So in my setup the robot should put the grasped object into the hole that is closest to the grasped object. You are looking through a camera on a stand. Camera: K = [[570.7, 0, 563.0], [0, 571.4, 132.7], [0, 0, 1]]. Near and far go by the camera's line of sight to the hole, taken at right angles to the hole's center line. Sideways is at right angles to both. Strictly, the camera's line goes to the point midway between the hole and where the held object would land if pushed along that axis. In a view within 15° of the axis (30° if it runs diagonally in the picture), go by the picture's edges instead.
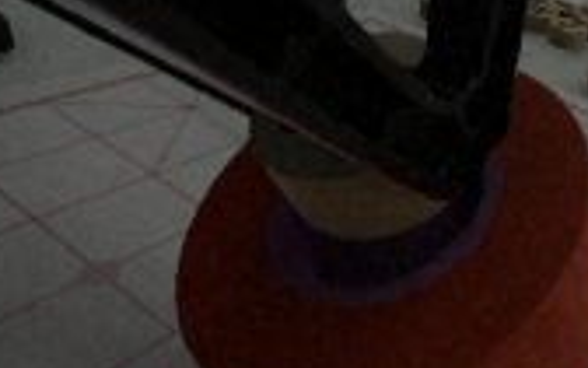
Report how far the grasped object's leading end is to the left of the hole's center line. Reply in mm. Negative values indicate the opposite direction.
-2
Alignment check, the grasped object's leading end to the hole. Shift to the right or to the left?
left
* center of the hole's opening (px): [386, 192]
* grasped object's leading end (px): [388, 162]
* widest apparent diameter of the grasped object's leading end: 194 px
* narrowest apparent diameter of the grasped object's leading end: 132 px
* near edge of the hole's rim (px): [428, 263]
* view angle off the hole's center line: 43°
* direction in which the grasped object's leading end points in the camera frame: [0.10, 0.66, 0.74]
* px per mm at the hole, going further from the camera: 5.3
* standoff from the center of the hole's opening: 4 mm
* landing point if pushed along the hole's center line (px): [399, 180]
